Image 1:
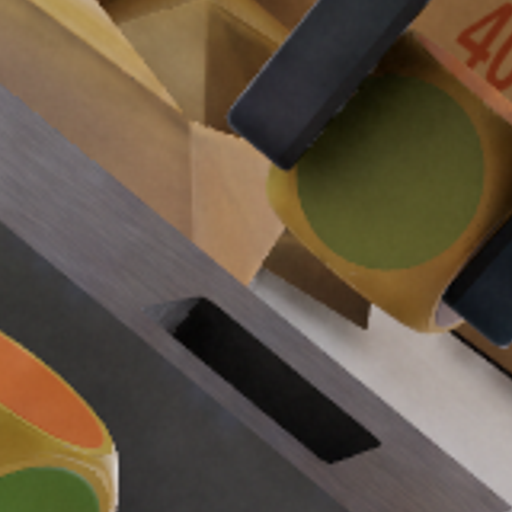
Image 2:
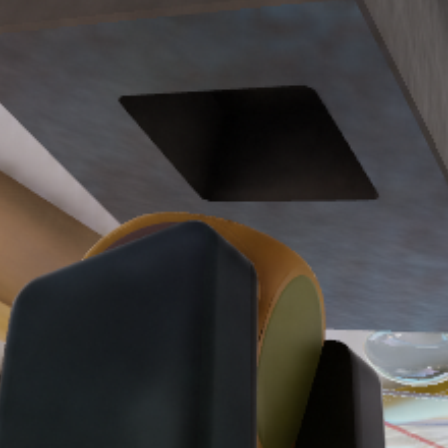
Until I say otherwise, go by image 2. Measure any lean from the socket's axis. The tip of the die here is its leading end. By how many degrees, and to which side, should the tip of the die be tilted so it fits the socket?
4° to the left
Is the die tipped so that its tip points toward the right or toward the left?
Its tip points toward the right.
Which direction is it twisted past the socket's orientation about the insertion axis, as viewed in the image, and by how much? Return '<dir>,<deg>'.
clockwise,6
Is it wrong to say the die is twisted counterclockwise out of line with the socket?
Yes
